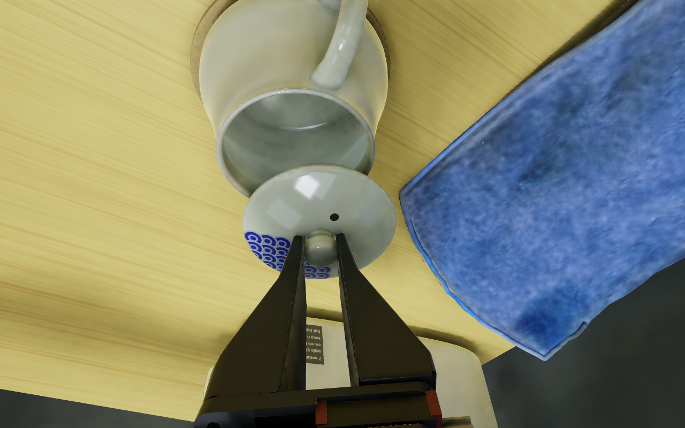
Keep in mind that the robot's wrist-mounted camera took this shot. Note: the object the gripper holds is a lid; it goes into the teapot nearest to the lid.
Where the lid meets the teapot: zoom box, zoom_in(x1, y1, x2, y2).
zoom_in(150, 40, 450, 340)
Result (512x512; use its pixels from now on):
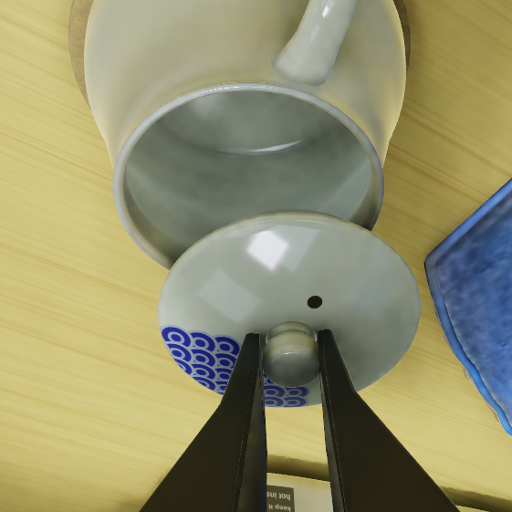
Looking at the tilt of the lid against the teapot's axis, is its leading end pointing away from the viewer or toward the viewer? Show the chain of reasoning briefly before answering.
Leading end at [289, 289]
20 mm back along its center line: [291, 345]
If it were straight, that would be at [292, 351]
The difference has a component of 5.5 px toward the viewer
At about 2.69 px/mm, that's 5.5 / 2.69 = 2.0 mm
Its rear end leans asin(2.0 / 20) = 6° that way, so its leading end points away from the viewer
Answer: Away
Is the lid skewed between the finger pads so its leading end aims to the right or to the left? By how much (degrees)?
0°
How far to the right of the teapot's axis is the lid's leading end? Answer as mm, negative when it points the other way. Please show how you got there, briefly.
Leading end at [289, 289], teapot at [250, 198]
Gap along the axis ≈ 3.7 mm
Pushed straight in, it lands at [288, 278]
Its miss has a component of 34.6 px to the right
Scale that way ≈ 4.13 px/mm
Offset = 34.6 / 4.13 = 8.4 mm
Answer: 8.4
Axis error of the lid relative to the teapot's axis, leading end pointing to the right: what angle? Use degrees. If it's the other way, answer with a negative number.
1
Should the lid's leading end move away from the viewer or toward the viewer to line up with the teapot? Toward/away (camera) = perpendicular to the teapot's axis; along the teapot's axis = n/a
Toward
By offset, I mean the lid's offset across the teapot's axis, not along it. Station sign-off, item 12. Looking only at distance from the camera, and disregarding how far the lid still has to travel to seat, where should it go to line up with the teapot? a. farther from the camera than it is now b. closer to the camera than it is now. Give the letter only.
b
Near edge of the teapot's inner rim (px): [243, 91]
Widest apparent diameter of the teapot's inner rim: 254 px
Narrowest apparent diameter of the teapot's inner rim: 191 px
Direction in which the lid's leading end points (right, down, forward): [-0.06, -0.66, 0.75]
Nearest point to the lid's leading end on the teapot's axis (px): [250, 209]
